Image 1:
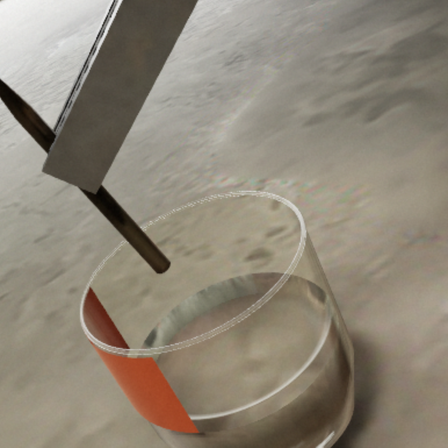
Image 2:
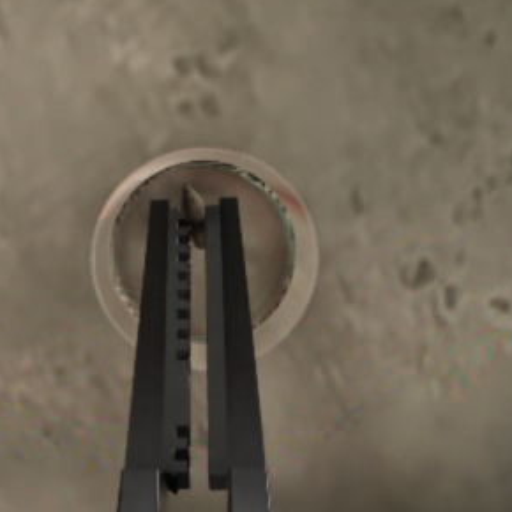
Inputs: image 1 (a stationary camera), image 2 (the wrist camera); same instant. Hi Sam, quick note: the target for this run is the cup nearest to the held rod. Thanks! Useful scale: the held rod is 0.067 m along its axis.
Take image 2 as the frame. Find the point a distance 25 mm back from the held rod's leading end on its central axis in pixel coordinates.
(197, 226)
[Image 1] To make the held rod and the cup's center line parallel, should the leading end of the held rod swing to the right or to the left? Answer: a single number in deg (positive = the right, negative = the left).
-11
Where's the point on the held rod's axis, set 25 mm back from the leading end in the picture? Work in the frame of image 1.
(99, 196)
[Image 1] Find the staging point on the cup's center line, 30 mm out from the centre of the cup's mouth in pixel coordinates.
(128, 160)
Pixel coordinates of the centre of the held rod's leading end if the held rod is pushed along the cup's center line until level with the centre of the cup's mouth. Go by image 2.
(202, 241)
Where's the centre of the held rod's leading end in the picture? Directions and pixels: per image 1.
(164, 267)
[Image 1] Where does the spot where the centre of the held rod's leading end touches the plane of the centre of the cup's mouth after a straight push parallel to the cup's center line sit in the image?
(166, 272)
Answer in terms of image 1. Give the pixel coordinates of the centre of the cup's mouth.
(184, 262)
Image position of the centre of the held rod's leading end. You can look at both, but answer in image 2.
(202, 241)
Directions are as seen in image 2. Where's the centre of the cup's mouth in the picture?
(205, 260)
